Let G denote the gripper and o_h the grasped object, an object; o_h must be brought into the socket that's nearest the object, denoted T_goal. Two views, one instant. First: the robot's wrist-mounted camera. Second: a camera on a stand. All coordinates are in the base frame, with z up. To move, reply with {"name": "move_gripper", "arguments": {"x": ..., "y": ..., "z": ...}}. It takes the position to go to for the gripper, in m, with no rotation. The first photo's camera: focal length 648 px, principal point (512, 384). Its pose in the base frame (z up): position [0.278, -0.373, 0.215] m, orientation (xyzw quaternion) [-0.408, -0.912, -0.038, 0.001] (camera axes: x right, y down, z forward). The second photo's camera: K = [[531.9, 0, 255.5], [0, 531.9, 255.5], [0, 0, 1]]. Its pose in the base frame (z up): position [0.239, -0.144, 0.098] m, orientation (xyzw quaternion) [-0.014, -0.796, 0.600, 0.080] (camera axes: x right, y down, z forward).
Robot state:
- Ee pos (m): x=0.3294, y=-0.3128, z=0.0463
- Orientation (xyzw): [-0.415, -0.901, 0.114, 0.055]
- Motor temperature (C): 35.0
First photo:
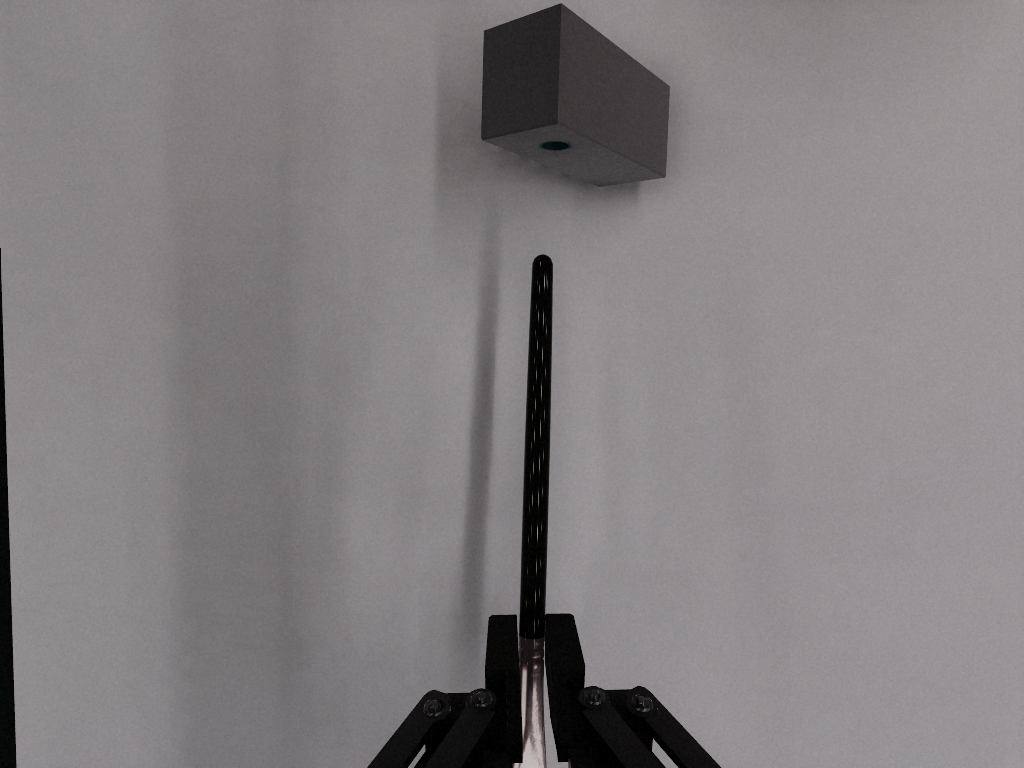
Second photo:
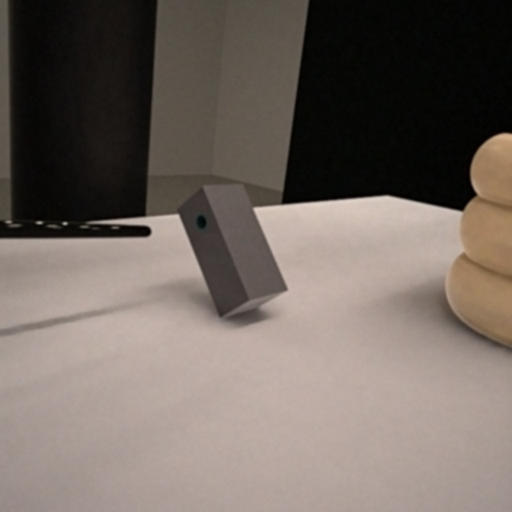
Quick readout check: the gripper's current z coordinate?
0.0463

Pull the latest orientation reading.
[-0.415, -0.901, 0.114, 0.055]

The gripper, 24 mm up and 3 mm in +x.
{"name": "move_gripper", "arguments": {"x": 0.3324, "y": -0.3128, "z": 0.0703}}

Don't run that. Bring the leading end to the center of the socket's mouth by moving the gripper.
{"name": "move_gripper", "arguments": {"x": 0.3068, "y": -0.3290, "z": 0.0488}}
